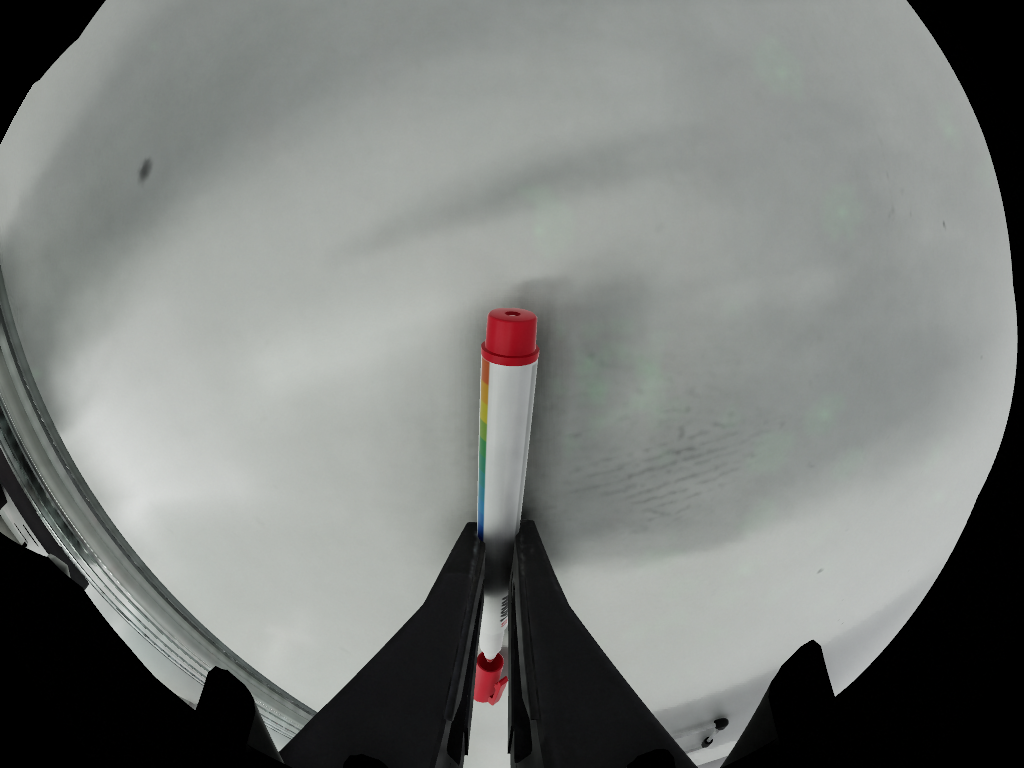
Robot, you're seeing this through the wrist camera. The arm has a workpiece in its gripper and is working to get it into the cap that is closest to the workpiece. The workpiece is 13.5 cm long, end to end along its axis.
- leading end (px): [489, 660]
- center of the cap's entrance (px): [490, 661]
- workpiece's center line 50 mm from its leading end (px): [493, 599]
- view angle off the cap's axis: 25°
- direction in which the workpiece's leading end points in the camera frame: [-0.06, 0.89, 0.45]
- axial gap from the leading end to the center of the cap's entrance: 0.9 mm
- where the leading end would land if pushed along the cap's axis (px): [489, 661]
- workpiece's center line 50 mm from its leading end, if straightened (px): [504, 595]

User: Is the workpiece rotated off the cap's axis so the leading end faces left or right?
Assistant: right

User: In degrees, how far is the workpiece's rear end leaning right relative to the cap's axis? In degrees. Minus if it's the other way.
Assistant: -4

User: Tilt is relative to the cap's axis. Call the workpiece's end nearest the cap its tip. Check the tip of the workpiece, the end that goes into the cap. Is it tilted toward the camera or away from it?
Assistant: Away from it

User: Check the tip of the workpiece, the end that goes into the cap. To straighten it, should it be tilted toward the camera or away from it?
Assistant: Toward the camera
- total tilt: 4°
